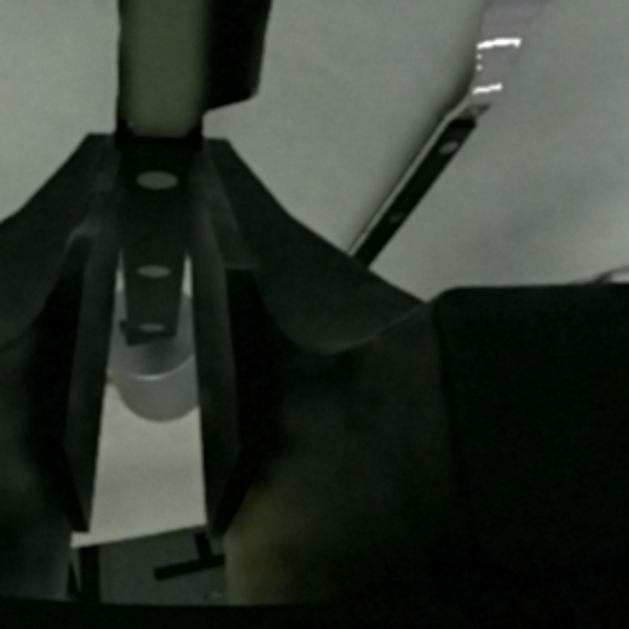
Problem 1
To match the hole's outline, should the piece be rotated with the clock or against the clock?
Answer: against
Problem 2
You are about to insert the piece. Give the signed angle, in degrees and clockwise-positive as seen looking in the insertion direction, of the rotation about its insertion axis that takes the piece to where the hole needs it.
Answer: -14°
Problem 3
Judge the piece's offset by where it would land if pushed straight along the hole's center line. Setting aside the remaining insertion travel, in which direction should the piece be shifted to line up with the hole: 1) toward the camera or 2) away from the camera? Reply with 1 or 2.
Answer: 2
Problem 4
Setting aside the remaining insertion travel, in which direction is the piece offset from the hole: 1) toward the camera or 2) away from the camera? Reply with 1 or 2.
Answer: 1
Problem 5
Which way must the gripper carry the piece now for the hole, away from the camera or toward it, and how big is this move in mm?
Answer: Away from the camera, 1.6 mm.
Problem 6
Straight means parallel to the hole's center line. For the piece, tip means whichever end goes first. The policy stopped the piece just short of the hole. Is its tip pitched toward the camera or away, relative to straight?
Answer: Its tip is pitched away from the camera.
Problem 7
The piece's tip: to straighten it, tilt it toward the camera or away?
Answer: Toward, by 8°.
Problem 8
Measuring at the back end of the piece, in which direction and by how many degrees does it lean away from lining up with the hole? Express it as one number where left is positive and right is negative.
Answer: -4°
